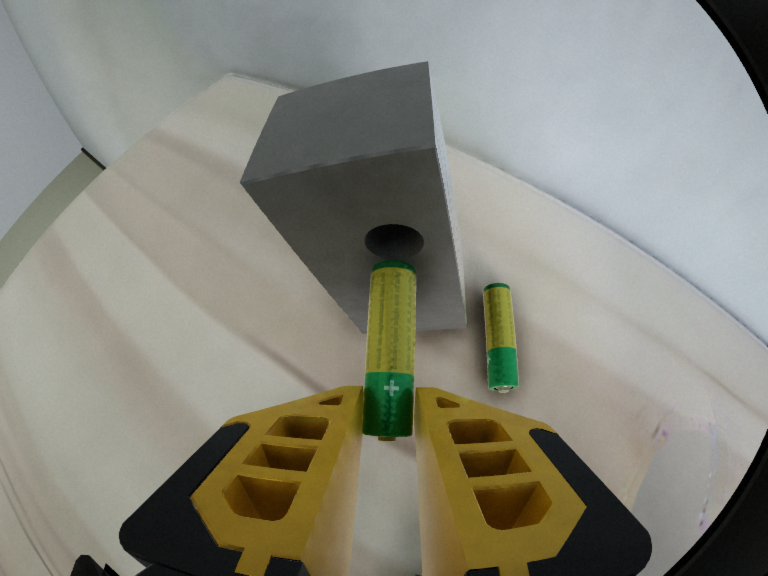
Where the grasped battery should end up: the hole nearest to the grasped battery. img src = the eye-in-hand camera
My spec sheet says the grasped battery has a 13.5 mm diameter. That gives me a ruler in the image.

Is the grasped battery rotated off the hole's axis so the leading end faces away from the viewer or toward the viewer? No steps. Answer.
toward
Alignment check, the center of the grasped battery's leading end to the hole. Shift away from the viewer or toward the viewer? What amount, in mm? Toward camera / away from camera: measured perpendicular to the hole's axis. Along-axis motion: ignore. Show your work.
Leading end at (393,267), hole at (394,242)
Gap along the axis ≈ 2.3 mm
Pushed straight in, it lands at (394,260)
Its miss has a component of 18.0 px away from the viewer
Scale that way ≈ 1.91 px/mm
Offset = 18.0 / 1.91 = 9.4 mm
Final answer: 9.4 mm toward
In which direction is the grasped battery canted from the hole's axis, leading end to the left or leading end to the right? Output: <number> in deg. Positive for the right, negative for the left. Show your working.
Leading end at (393,267)
50 mm back along its center line: (386,439)
If it were straight, that would be at (385,439)
The difference has a component of 1.1 px to the right
At about 3.88 px/mm, that's 1.1 / 3.88 = 0.3 mm
Its rear end leans asin(0.3 / 50) = 0° that way
Final answer: 0
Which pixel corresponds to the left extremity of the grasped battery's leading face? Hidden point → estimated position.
(371,266)
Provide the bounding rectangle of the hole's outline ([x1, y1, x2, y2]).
[364, 224, 424, 259]
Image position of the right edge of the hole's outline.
(424,244)
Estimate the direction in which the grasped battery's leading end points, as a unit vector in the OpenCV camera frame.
[0.04, -0.93, 0.36]
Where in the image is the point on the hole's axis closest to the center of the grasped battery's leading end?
(393,249)
